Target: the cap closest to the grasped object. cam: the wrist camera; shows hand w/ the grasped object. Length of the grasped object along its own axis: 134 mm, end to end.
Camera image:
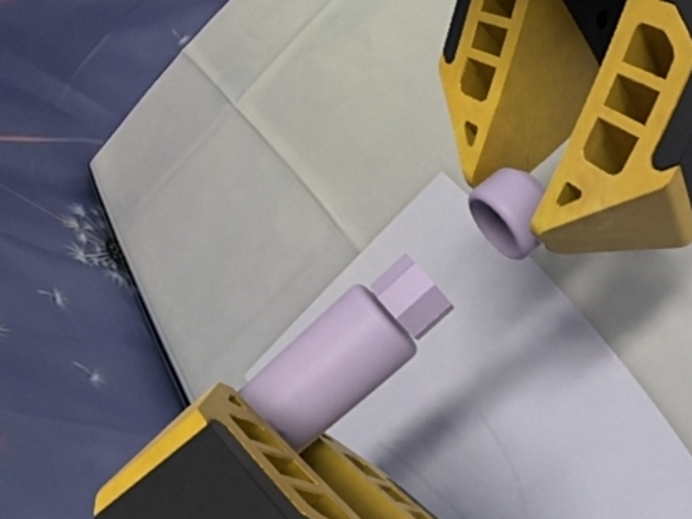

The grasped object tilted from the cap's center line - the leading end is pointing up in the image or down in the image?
Up
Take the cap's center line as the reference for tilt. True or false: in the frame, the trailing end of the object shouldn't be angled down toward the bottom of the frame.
True
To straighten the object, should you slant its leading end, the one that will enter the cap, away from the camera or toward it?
away
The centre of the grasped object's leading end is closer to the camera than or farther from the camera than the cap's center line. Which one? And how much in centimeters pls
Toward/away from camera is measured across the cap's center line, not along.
Closer, 0.90 cm
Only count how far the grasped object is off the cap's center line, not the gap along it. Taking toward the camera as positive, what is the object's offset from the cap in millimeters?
9.0 mm
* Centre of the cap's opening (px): (494, 228)
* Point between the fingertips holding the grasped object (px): (237, 412)
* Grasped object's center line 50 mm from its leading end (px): (275, 418)
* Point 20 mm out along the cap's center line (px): (435, 276)
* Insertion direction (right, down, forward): [0.78, -0.62, -0.13]
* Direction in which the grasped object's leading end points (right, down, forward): [0.70, -0.65, -0.29]
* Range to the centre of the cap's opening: 13.3 cm
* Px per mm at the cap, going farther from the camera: 1.3
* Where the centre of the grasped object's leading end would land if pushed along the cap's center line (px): (504, 220)
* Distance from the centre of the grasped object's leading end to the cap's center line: 0.90 cm
